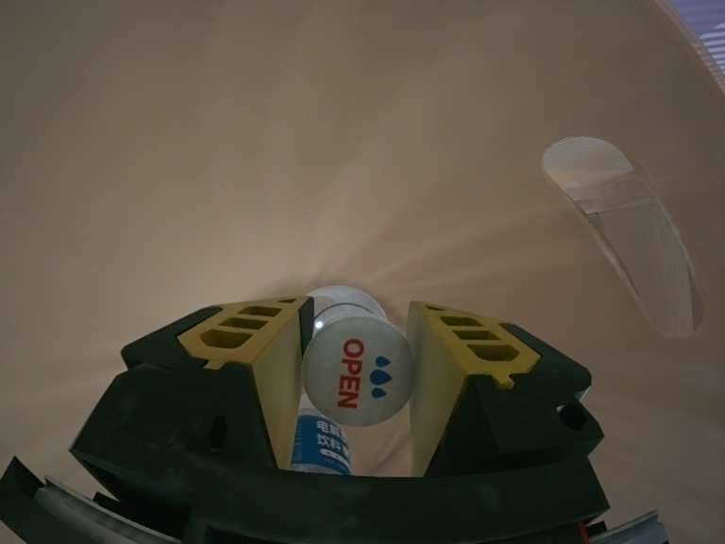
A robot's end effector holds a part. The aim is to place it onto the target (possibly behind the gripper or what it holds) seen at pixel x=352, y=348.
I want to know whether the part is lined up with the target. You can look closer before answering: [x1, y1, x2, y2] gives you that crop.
[290, 280, 450, 440]
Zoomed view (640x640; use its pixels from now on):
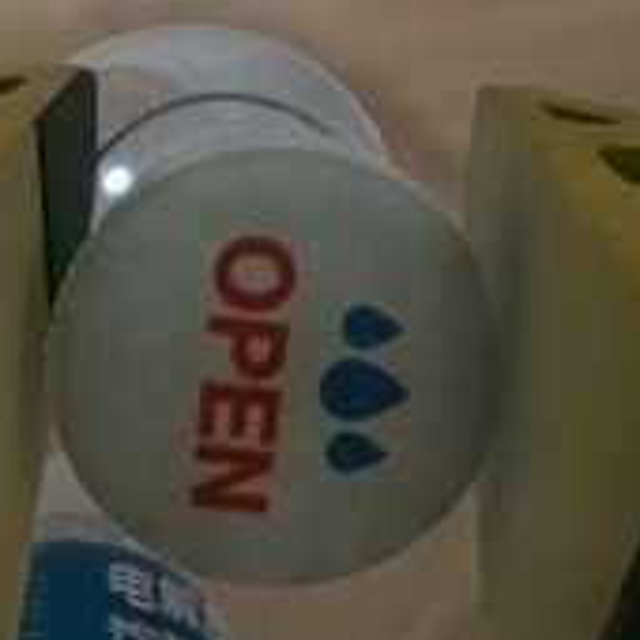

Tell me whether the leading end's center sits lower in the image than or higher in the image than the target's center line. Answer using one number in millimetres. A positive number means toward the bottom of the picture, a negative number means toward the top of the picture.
3.5

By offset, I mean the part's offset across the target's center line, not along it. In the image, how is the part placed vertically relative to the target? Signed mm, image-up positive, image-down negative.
-3.5 mm

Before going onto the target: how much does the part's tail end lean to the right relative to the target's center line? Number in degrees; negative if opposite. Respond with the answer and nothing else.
-11

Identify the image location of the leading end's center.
(274,336)

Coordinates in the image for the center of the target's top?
(250,274)

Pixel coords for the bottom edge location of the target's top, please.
(250,424)

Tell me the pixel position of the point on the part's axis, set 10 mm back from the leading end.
(276,366)

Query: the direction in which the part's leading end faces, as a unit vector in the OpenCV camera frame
[-0.03, 0.04, 1.00]

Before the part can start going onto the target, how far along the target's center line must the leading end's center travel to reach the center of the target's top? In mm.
Hard to tell when looking along the axis: roughly 2 to 16 mm. A side view would settle it.

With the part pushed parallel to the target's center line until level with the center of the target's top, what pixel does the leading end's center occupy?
(245,312)

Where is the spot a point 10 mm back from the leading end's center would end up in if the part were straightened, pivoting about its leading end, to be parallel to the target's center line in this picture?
(301,358)

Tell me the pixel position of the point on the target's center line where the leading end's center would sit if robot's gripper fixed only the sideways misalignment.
(279,294)
